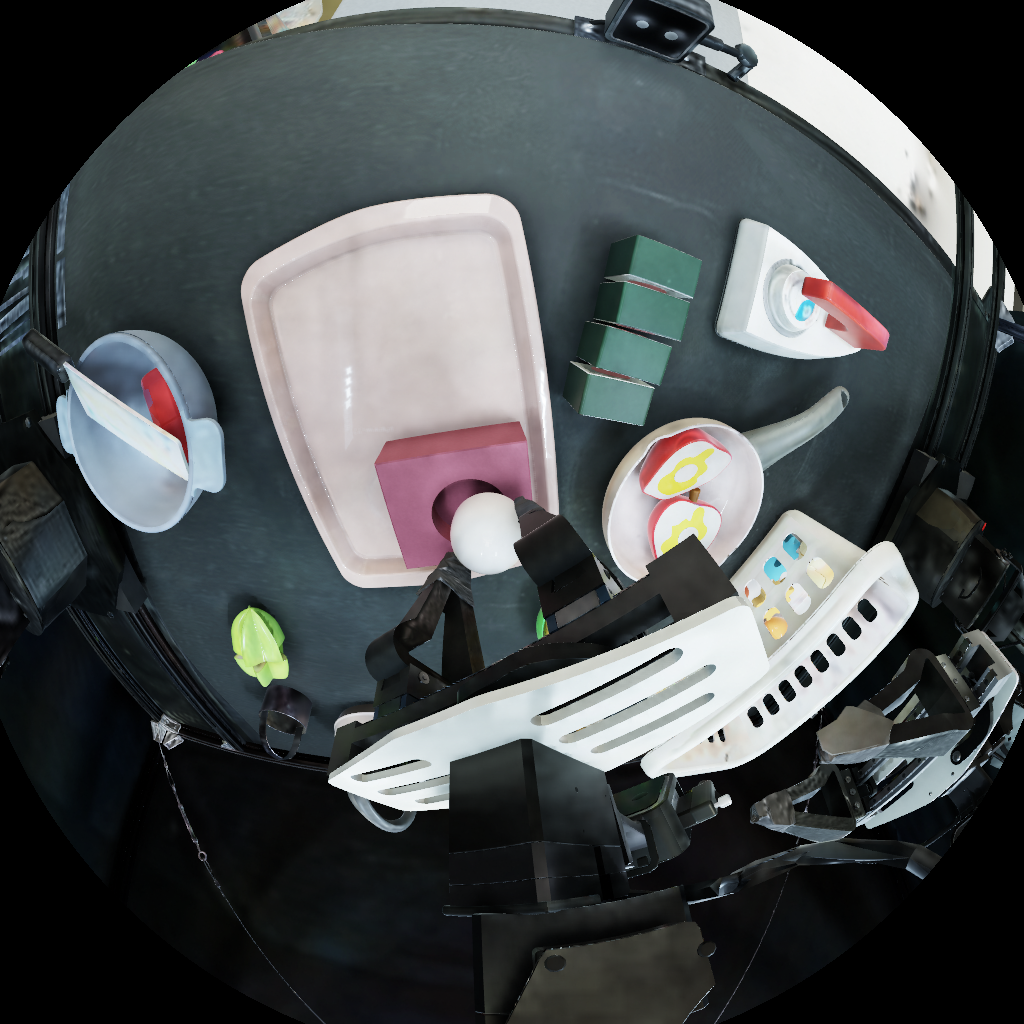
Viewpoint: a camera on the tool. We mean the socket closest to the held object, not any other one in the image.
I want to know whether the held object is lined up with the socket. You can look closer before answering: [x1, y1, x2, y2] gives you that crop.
[400, 450, 600, 650]
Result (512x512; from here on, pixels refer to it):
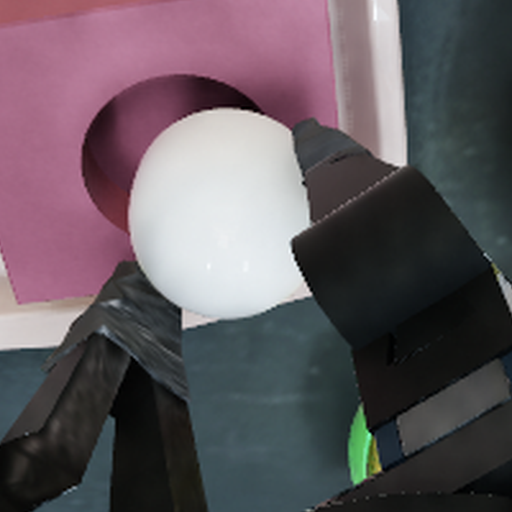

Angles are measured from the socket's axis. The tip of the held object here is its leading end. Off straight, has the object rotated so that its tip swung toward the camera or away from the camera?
Away from the camera

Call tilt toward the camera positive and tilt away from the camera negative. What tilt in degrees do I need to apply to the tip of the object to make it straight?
+8°

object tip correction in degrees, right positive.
-7

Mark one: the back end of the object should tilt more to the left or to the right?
right

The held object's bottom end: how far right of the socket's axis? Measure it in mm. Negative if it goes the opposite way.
+9.5

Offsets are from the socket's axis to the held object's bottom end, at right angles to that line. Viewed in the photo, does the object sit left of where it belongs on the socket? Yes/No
No

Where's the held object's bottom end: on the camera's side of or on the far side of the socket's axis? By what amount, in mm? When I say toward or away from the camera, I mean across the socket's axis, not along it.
Far side, 4.1 mm

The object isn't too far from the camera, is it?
Yes, it is.
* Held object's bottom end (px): [230, 196]
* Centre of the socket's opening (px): [181, 165]
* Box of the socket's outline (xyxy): [80, 74, 281, 246]
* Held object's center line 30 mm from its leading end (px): [219, 272]
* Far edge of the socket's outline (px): [187, 246]
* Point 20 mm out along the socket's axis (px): [182, 221]
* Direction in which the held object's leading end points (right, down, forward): [0.02, -0.40, 0.92]
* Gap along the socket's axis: 6.6 mm
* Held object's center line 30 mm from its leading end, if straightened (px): [240, 291]
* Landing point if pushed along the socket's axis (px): [229, 179]
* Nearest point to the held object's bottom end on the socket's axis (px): [182, 182]
